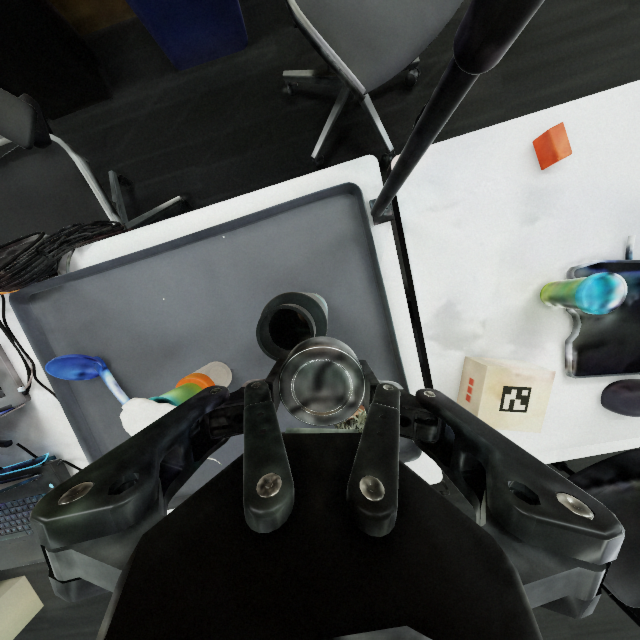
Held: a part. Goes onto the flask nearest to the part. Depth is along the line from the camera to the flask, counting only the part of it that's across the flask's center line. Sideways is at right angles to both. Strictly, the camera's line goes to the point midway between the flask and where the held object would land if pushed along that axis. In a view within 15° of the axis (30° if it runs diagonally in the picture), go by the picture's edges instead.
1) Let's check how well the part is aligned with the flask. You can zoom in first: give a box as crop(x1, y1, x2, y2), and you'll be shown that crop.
crop(230, 230, 460, 460)
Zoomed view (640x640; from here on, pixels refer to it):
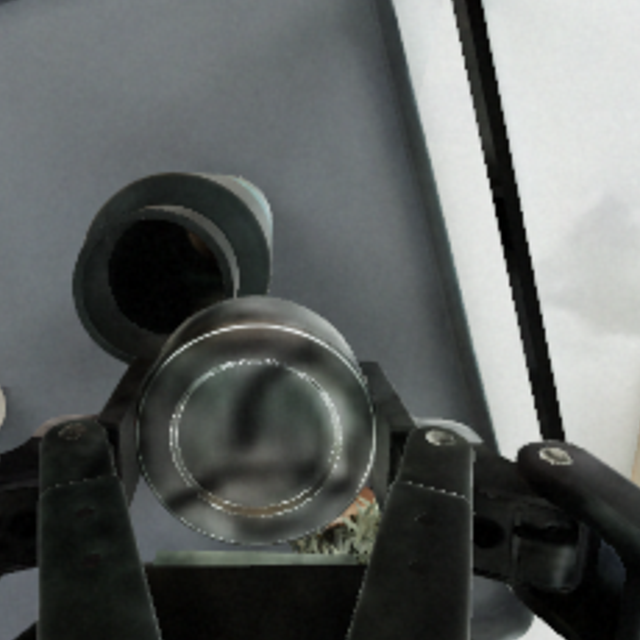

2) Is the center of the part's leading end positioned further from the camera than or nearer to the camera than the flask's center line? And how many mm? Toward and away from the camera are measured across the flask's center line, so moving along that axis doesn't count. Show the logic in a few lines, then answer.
Leading end at (255, 397), flask at (152, 290)
Gap along the axis ≈ 17.0 mm
Pushed straight on, it lands at (257, 373)
Its miss has a component of 34.9 px further from the camera
Scale that way ≈ 3.22 px/mm
Offset = 34.9 / 3.22 = 10.8 mm
Answer: Further, 10.8 mm
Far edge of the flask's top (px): (123, 363)
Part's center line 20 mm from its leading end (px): (255, 436)
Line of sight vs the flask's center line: 18 degrees
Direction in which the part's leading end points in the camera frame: [0.02, -0.18, 0.98]
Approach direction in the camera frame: [0.04, -0.14, 0.99]
